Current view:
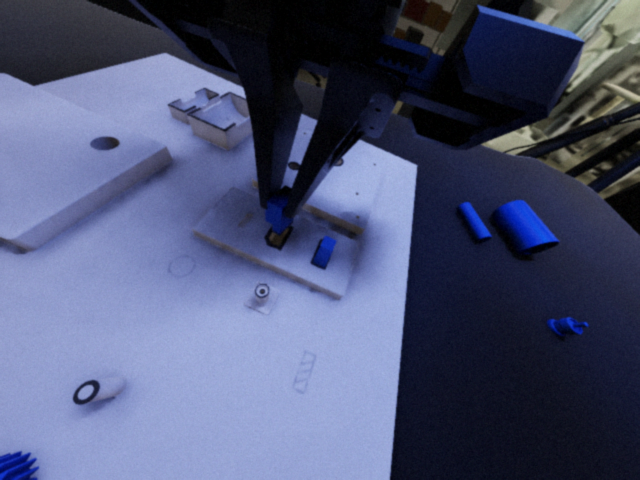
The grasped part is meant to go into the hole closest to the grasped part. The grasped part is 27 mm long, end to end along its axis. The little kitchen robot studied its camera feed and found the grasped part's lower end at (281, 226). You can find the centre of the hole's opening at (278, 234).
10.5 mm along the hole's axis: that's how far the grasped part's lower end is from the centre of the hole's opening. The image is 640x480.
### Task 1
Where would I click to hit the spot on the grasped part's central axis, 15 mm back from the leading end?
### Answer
(282, 210)
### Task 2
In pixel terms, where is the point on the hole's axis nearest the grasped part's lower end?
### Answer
(279, 226)
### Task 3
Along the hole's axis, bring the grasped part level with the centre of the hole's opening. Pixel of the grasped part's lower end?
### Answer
(280, 234)
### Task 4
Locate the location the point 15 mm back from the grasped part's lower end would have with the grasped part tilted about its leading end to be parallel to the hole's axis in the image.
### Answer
(283, 213)
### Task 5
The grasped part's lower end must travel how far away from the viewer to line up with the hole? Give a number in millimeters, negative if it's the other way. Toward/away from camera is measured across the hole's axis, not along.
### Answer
0.0
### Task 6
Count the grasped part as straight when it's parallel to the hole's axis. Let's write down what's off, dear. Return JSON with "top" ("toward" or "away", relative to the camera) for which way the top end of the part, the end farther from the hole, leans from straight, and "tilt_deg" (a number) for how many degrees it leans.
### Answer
{"top": "away", "tilt_deg": 10}
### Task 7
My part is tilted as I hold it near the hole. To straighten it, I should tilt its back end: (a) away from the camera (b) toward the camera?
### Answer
b
